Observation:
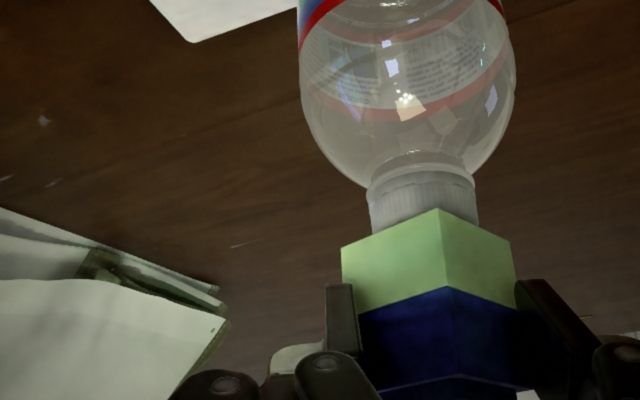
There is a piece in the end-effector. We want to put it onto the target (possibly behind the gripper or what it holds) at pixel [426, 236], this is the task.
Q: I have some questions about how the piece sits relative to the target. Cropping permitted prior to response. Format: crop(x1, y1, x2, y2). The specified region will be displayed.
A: crop(340, 110, 630, 400)
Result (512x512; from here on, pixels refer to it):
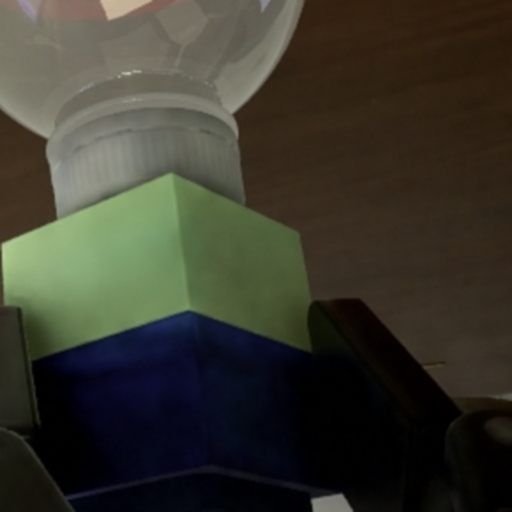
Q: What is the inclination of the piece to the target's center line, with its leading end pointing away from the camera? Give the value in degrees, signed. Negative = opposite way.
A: -1
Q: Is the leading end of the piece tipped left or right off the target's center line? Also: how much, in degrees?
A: 1 degree right
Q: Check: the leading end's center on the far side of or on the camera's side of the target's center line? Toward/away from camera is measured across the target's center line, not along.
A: far side
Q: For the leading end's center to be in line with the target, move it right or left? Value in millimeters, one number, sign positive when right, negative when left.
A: +0.6
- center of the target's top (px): (152, 223)
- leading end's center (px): (149, 237)
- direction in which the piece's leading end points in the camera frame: [-0.04, -0.89, 0.45]
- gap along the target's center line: 1.2 mm
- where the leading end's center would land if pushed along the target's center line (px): (149, 229)
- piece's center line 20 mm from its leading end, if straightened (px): (166, 366)
